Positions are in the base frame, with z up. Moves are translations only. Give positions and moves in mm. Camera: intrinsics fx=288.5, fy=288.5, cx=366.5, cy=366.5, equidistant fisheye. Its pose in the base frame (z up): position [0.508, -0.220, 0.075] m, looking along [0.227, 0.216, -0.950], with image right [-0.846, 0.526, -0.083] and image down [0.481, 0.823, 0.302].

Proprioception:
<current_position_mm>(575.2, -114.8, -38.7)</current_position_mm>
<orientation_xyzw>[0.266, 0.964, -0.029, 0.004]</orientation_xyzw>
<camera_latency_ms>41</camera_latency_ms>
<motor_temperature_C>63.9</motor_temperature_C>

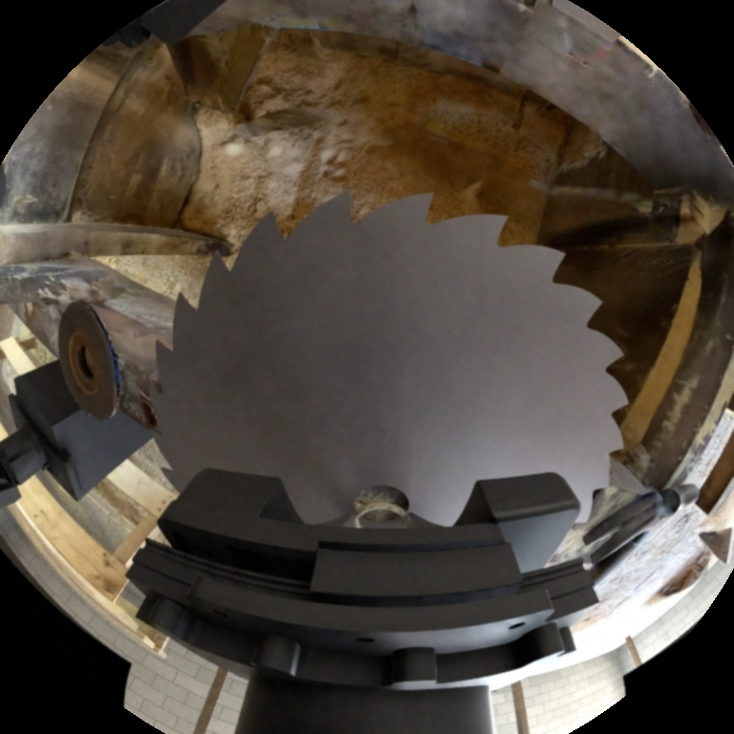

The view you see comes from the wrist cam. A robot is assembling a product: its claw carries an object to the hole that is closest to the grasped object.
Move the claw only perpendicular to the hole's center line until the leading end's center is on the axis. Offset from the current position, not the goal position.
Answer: (-4.7, -8.1, 0.0)
